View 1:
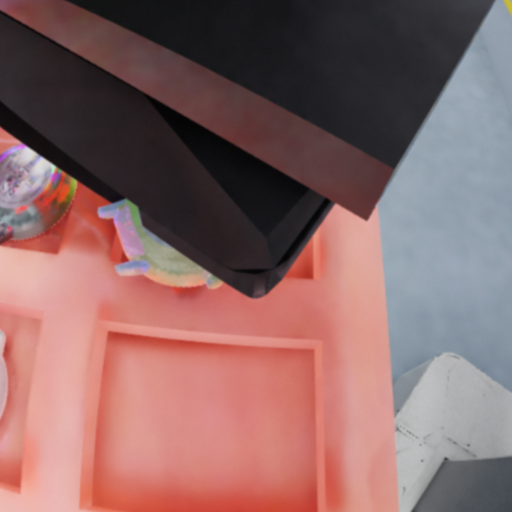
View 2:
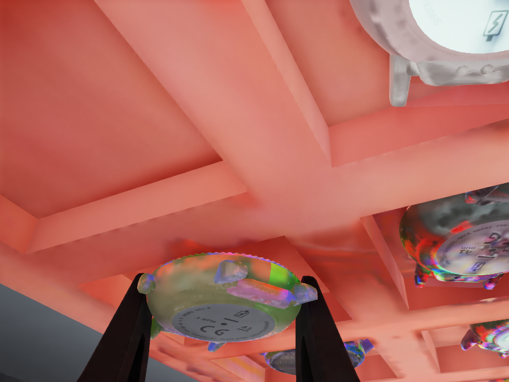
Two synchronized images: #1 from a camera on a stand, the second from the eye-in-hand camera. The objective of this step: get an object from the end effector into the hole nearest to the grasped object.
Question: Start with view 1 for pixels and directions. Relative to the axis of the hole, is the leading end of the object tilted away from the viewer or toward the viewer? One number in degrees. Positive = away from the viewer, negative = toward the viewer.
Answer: -1
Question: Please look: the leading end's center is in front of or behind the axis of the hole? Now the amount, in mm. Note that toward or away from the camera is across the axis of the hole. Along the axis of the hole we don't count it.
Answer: 14 mm in front
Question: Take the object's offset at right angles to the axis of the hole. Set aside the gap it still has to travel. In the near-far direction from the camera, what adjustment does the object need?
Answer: Move it farther from the camera.
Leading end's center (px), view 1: (186, 226)
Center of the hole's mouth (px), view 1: (222, 193)
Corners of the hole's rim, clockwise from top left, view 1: (146, 123), (318, 140), (321, 280), (108, 261)
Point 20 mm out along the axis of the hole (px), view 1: (222, 156)
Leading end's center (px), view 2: (225, 285)
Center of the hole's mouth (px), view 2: (223, 302)
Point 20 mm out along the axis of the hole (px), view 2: (218, 367)
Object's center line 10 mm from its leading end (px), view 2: (223, 320)
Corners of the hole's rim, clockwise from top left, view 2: (76, 284), (285, 234), (353, 319), (184, 345)
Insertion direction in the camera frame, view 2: [0.02, -0.79, 0.61]
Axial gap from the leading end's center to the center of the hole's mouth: 3 mm
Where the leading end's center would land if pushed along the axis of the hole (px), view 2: (226, 276)
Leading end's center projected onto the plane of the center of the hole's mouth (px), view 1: (187, 231)
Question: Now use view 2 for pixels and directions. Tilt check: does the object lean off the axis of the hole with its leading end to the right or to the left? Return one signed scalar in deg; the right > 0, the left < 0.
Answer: -1
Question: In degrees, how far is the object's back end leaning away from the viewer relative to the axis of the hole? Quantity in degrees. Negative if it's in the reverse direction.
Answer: 0
